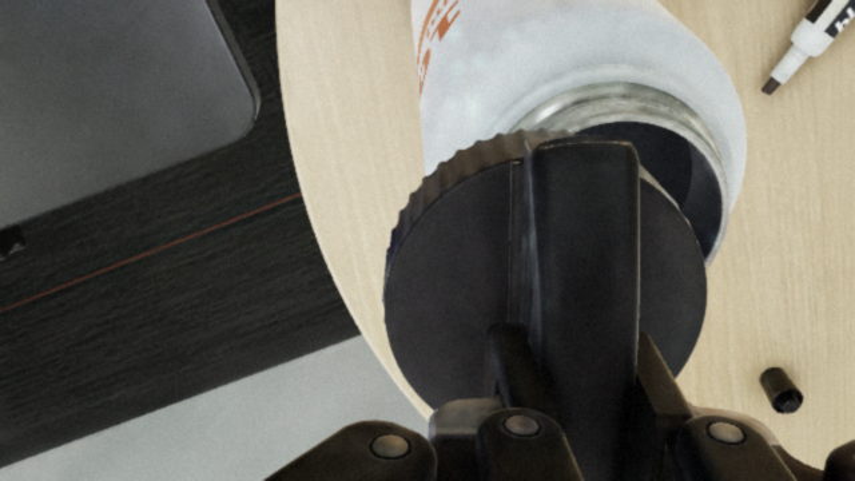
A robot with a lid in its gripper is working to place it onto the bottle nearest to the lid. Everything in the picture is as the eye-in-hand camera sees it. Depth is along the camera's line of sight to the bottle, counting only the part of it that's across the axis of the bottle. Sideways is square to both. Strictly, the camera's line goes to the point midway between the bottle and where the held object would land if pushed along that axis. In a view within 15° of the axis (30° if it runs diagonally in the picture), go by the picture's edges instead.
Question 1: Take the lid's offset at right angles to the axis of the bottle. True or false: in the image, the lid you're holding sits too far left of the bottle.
True
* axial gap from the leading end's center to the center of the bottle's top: 17 mm
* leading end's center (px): (532, 269)
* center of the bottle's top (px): (614, 225)
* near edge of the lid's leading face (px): (478, 137)
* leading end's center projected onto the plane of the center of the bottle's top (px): (522, 234)
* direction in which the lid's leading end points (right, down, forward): [-0.02, -0.37, 0.93]
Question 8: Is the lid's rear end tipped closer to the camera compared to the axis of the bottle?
yes
